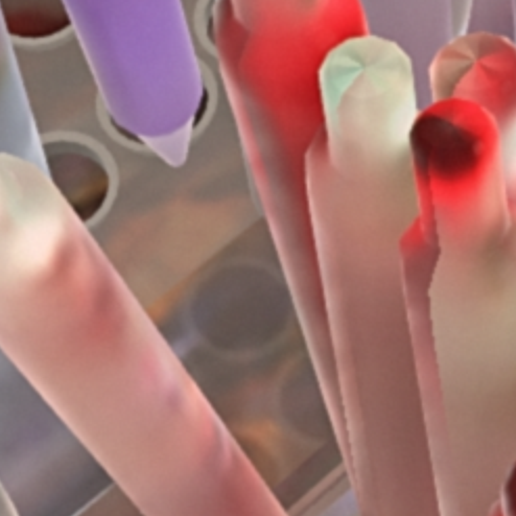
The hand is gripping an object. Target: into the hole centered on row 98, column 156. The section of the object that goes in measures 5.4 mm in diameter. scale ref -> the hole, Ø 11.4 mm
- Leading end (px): [178, 162]
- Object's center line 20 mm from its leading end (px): [147, 73]
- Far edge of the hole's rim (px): [144, 56]
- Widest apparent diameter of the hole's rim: 104 px
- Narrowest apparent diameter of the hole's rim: 87 px
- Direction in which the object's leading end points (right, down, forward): [0.11, 0.49, 0.86]
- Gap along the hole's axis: 1.4 mm
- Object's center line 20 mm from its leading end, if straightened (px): [151, 67]
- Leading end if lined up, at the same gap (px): [154, 92]
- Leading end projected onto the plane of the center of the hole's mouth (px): [180, 169]
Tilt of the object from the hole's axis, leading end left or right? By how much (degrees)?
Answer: 2° right
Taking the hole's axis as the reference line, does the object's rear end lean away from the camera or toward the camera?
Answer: Toward
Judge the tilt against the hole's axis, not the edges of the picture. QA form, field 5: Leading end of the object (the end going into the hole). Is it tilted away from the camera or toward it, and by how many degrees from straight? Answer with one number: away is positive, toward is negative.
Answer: 2°
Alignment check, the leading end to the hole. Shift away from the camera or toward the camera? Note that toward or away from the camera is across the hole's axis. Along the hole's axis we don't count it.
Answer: Away
